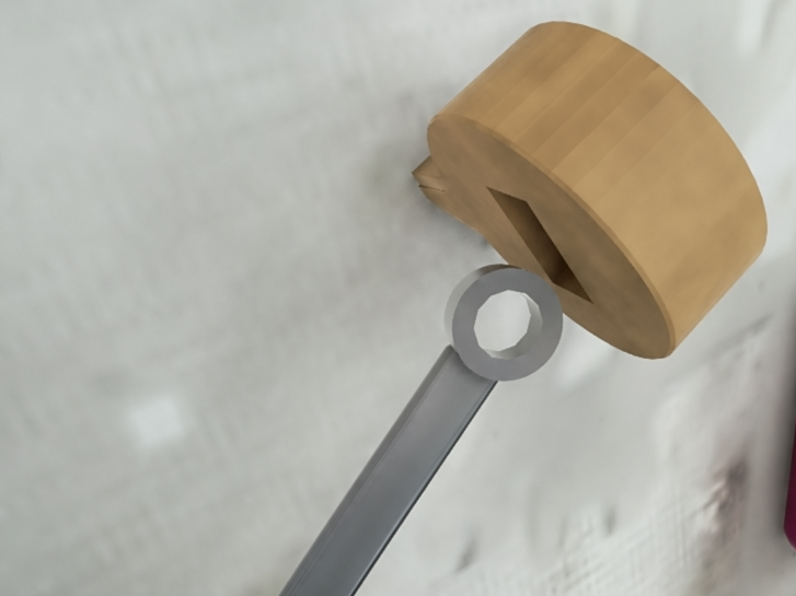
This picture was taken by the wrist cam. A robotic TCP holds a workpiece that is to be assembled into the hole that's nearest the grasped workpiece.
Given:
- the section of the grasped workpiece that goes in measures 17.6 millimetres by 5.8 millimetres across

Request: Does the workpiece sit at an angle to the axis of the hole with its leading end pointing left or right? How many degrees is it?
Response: 11 degrees left
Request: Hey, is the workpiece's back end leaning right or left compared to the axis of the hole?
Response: Right
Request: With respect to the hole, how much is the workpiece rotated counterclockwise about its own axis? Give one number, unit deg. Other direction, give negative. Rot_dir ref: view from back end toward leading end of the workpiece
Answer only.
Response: 19
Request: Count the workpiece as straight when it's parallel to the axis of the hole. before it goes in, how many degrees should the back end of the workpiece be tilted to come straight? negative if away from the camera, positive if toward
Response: +9°
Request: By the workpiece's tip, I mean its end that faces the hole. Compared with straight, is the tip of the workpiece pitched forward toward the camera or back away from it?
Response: The tip is pitched forward toward the camera.
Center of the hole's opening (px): x=540, y=246
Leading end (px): x=534, y=274
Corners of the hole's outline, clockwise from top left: x=485, y=186, x=526, y=201, x=593, y=304, x=552, y=282
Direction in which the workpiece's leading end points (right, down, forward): [0.55, -0.84, 0.03]
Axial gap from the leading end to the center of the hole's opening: 4 mm
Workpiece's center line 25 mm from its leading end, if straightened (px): x=420, y=390
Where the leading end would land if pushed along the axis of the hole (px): x=552, y=257
